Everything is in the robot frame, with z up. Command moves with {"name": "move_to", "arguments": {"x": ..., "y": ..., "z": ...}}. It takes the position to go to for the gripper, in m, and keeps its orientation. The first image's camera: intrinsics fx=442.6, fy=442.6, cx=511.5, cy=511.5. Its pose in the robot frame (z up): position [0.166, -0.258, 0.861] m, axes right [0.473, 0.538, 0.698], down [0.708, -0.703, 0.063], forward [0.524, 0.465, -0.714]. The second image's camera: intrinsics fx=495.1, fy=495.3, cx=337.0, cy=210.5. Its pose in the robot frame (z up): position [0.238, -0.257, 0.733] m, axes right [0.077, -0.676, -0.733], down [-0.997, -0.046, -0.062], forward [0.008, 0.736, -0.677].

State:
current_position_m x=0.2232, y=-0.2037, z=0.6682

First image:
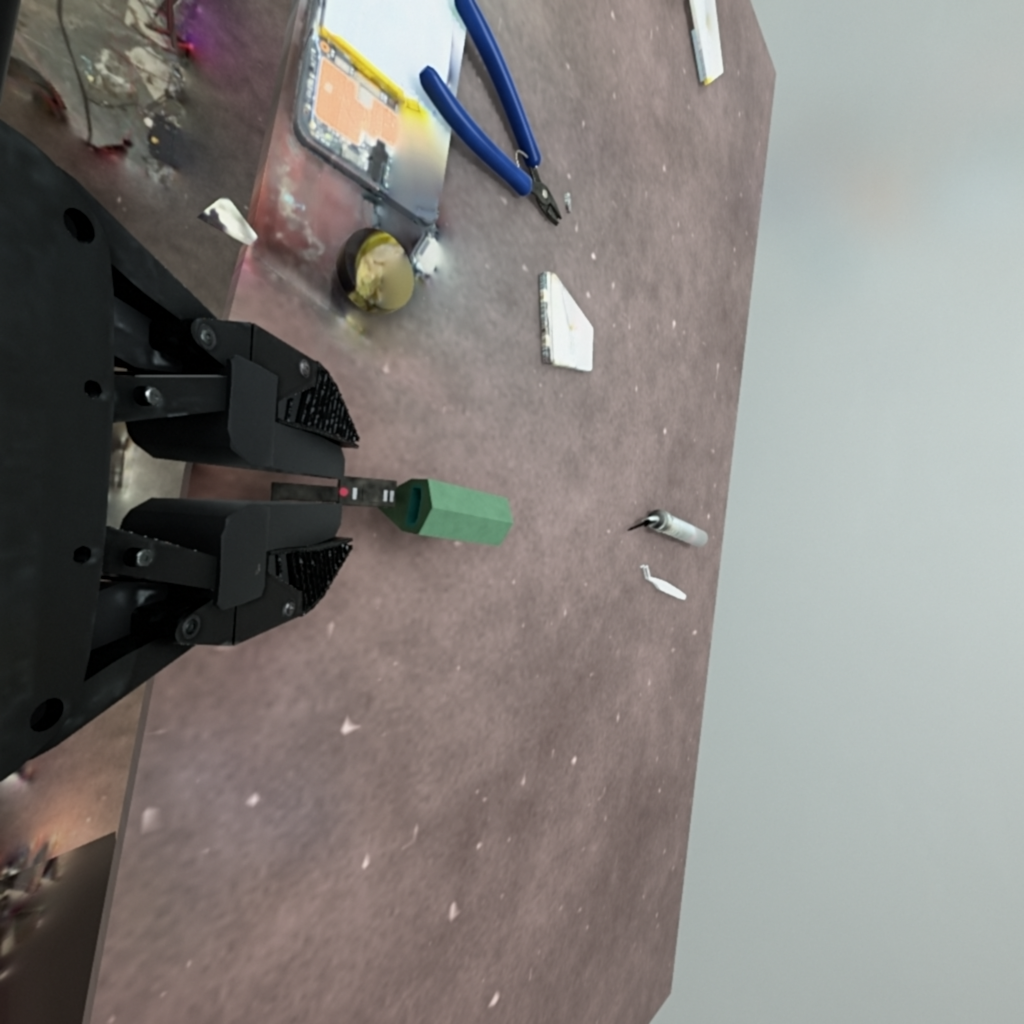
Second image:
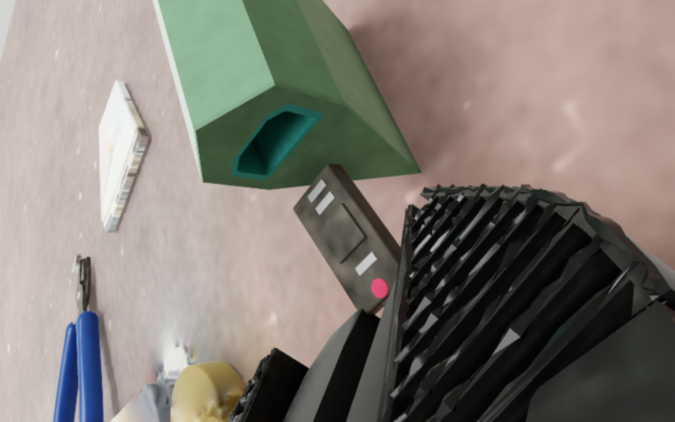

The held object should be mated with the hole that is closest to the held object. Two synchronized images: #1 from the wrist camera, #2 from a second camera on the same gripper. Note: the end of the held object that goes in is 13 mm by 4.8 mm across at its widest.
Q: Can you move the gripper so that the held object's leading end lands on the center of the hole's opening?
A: {"name": "move_to", "arguments": {"x": 0.2294, "y": -0.2042, "z": 0.6794}}
